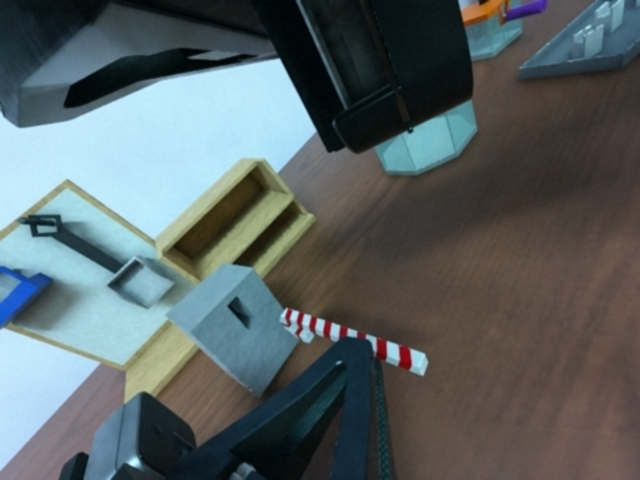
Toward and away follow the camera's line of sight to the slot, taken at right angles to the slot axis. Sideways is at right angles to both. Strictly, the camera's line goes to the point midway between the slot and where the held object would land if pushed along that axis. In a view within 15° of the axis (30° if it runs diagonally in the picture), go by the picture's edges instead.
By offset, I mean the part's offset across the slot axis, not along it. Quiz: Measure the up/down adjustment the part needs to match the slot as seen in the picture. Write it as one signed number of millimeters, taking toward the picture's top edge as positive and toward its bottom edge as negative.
-5.5 mm
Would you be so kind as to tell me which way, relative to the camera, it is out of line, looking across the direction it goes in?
Away from the camera
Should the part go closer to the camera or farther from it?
Closer
